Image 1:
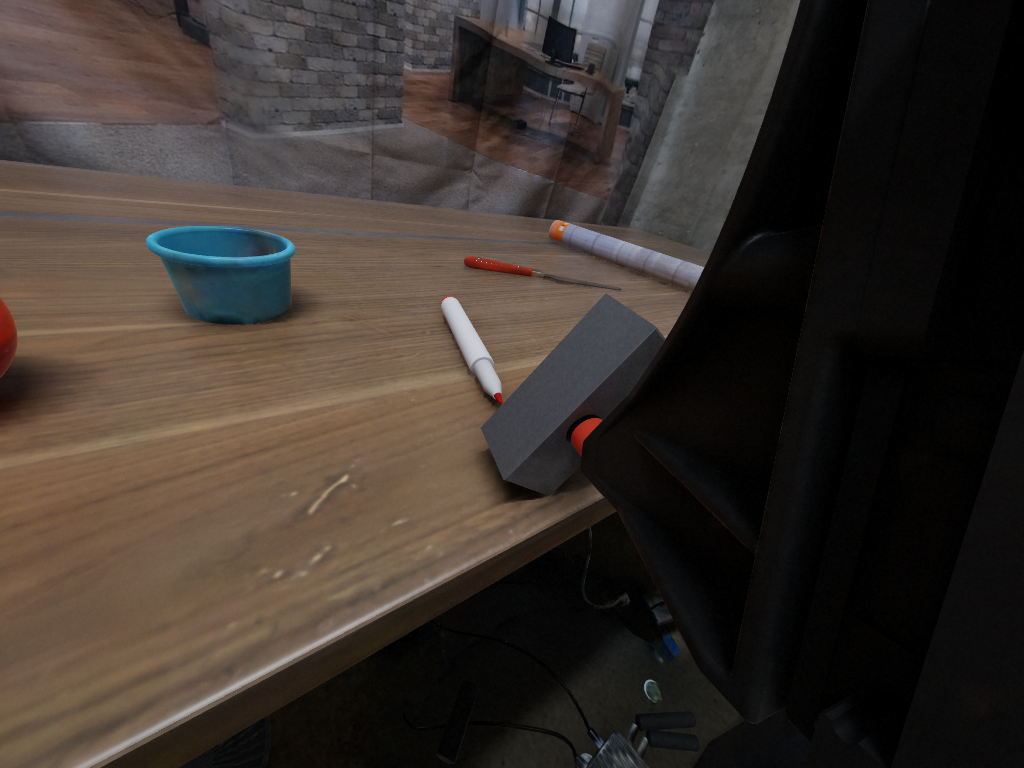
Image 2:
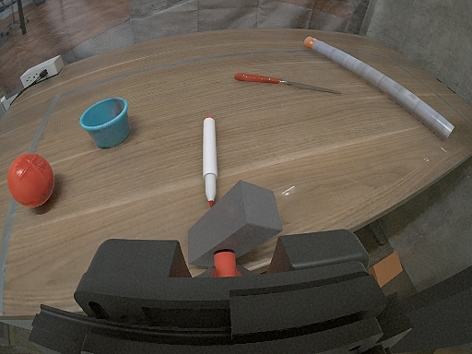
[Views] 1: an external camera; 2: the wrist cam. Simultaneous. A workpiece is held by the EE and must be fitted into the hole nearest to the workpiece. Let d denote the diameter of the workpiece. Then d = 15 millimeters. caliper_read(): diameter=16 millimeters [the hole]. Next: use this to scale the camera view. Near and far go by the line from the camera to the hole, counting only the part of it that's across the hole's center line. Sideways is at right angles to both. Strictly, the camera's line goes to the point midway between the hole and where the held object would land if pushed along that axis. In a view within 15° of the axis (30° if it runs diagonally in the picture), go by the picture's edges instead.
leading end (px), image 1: (587, 432)
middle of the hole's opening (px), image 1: (584, 430)
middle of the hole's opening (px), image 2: (224, 252)
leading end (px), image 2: (224, 255)
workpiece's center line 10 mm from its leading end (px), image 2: (225, 268)
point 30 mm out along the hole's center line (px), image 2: (228, 292)
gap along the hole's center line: 2 mm
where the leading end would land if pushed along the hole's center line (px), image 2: (224, 252)
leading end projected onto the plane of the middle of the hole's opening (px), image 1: (584, 428)
